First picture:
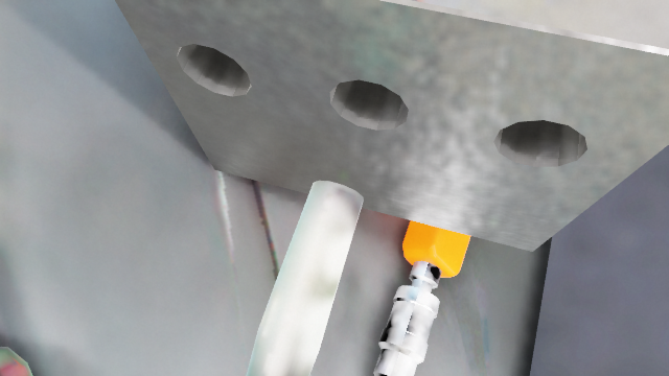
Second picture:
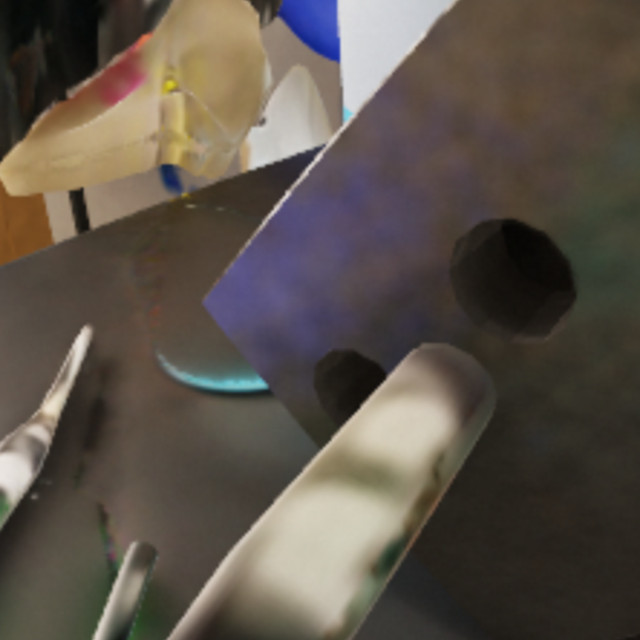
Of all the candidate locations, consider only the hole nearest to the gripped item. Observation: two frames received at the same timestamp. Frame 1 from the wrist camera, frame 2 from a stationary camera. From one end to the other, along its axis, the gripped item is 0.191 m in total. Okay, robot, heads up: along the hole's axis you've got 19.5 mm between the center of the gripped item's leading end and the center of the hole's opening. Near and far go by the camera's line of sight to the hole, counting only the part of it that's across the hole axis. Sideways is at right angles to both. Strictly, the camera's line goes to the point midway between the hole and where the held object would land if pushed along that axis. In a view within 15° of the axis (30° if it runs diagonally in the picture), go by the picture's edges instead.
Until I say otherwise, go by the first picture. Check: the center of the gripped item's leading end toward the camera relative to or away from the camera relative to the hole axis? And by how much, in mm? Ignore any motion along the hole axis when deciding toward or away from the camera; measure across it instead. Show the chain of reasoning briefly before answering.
The first picture: leading end at (338, 191), hole at (368, 106)
The second picture: leading end at (450, 385), hole at (510, 283)
Let g be the gap along the axis, d the offset away from the first picture's camera, and s the offset to the right in the first picture
s ≈ -0.7 mm
In the first picture it looks 18.1 mm out along the axis: 0.83 g + 0.55 d = 18.1
In the second picture it looks 3.2 mm across the axis (down is positive): 0.97 d + 0.24 s = 3.2
Solving: g = 19.5 mm, d = 3.5 mm
So: away, 3.5 mm
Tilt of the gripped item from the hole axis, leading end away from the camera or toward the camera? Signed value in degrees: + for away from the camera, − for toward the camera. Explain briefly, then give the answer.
If it were straight, the gripped item would be seen about 67° from end-on
It's seen about 72° from end-on
Its rear end leans 72 - 67 = 5° away from the camera, so its leading end points toward the camera
So: -5
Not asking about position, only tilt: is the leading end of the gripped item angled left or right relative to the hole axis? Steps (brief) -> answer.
Leading end at (338, 191)
30 mm back along its center line: (287, 337)
If it were straight, that would be at (292, 339)
The difference has a component of 4.8 px left
At about 5.49 px/mm, that's 4.8 / 5.49 = 0.9 mm
Its rear end leans asin(0.9 / 30) = 2° that way, so its leading end points right
So: right
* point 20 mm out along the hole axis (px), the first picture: (342, 188)
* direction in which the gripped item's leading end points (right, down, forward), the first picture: [0.31, -0.90, 0.31]
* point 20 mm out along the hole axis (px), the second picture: (433, 359)
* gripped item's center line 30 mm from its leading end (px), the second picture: (285, 593)
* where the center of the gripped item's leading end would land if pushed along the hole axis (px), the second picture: (521, 308)
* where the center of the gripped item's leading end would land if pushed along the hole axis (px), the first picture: (362, 114)
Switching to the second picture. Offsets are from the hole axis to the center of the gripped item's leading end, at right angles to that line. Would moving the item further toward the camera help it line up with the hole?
Yes
